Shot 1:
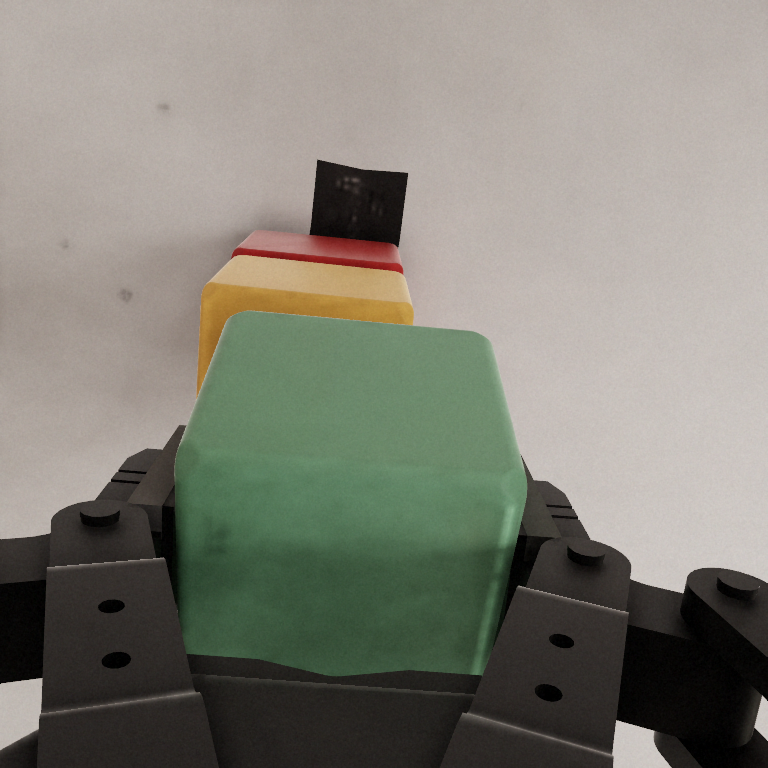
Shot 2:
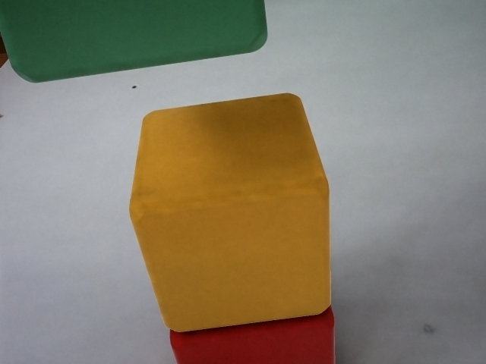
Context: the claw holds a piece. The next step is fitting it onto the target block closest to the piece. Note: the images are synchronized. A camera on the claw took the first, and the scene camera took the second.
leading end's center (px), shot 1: [350, 428]
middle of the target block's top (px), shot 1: [299, 397]
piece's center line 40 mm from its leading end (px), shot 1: [342, 568]
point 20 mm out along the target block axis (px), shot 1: [292, 427]
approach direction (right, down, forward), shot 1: [-0.02, -0.29, 0.96]
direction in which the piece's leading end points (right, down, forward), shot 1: [0.00, -0.49, 0.87]
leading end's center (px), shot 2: [154, 46]
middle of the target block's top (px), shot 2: [223, 141]
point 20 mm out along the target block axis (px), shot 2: [212, 72]
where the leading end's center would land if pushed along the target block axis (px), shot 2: [179, 156]
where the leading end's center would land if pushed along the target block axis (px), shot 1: [353, 383]
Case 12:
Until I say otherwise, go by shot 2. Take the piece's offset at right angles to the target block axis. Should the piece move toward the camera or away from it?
away
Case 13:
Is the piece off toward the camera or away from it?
toward
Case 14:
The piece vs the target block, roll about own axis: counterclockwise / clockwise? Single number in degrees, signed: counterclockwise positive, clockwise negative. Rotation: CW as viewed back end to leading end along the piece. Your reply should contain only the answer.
0.7
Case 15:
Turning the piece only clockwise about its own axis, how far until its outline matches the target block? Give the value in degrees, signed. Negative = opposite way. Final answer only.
0.7
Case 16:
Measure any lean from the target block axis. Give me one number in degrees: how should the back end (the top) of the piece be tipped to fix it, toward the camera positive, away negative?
+12.3°
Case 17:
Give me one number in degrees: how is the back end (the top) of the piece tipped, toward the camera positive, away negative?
-12.3°
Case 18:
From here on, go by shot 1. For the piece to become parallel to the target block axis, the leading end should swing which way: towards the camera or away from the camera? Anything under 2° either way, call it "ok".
away
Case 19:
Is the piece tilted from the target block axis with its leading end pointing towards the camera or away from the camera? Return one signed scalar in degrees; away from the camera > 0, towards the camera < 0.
-12.3
